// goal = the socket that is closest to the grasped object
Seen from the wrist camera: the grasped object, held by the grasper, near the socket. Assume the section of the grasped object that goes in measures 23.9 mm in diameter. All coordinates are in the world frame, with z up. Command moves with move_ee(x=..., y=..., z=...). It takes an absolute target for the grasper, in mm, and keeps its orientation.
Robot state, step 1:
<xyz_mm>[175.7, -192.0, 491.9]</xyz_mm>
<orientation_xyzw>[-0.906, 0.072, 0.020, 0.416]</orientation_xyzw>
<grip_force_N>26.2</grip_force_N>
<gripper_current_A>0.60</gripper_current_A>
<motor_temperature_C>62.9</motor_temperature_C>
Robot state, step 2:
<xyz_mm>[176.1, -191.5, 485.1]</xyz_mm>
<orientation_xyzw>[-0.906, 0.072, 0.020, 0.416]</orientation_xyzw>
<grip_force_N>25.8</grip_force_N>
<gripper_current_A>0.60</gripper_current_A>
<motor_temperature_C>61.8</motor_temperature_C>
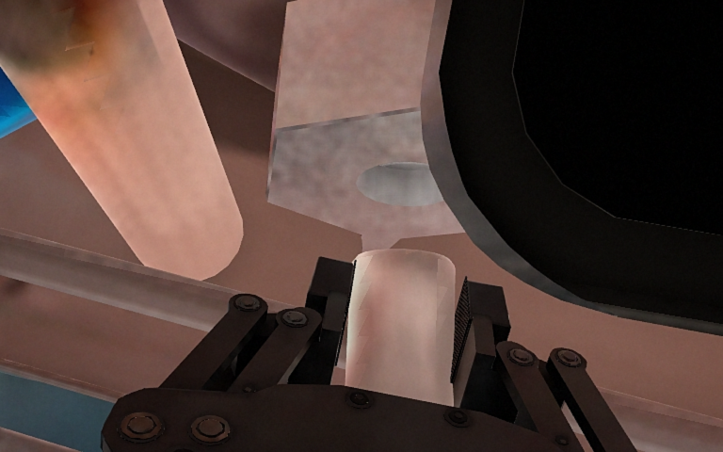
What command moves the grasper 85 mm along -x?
move_ee(x=91.1, y=-191.5, z=485.1)

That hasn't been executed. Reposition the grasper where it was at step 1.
move_ee(x=175.7, y=-192.0, z=491.9)
